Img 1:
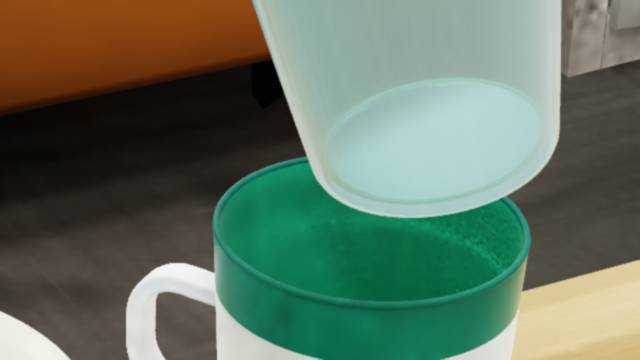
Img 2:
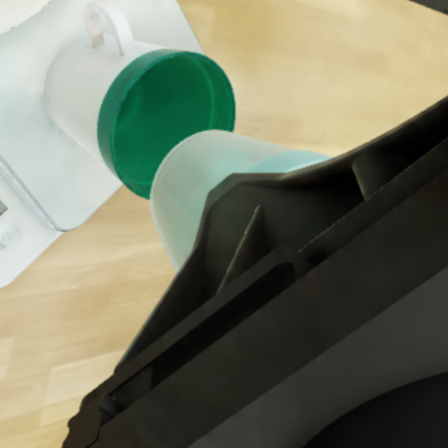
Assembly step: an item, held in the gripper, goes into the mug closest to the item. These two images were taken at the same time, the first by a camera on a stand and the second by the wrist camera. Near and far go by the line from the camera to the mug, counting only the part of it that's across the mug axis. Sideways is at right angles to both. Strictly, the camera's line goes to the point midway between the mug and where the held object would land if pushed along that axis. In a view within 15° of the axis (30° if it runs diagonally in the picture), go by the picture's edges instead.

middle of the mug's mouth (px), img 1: (371, 223)
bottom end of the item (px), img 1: (435, 149)
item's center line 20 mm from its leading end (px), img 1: (422, 73)
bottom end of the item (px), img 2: (206, 190)
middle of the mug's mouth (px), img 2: (179, 126)
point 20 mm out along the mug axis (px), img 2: (202, 137)
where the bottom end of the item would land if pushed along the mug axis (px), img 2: (171, 168)
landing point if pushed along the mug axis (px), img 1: (426, 262)

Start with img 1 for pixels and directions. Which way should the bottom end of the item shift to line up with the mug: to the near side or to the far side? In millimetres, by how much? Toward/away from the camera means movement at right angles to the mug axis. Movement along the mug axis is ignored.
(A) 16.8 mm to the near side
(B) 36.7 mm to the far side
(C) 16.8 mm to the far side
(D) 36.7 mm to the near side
C

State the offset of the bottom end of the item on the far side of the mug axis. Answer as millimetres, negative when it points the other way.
-16.8

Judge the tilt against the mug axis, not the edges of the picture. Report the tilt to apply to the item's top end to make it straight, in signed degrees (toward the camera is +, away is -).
-7°

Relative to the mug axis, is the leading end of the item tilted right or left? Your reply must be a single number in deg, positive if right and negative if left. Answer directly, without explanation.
+12

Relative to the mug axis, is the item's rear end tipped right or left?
left

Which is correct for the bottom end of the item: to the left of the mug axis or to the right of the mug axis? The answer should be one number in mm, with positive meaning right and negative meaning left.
+13.2
